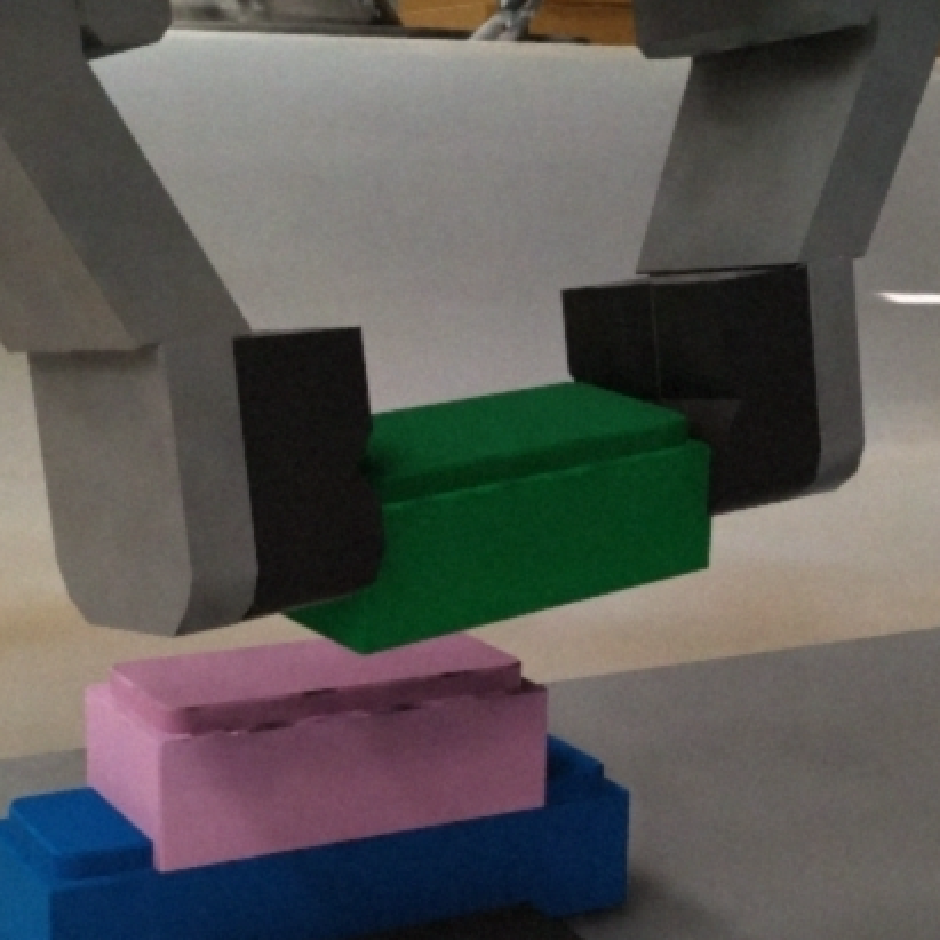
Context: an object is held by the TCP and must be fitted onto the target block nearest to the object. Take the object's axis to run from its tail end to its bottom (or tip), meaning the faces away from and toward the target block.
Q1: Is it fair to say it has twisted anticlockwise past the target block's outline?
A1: Yes
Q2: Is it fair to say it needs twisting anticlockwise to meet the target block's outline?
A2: No
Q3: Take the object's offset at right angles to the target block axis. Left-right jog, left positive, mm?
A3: 11.8 mm
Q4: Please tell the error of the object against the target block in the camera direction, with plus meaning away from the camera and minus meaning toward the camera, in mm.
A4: -7.5 mm
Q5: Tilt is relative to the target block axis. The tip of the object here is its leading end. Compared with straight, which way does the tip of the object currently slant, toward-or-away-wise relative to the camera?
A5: Away from the camera
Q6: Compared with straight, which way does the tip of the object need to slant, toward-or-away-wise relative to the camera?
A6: Toward the camera
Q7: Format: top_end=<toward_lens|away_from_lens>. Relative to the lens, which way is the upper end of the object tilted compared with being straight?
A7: top_end=toward_lens
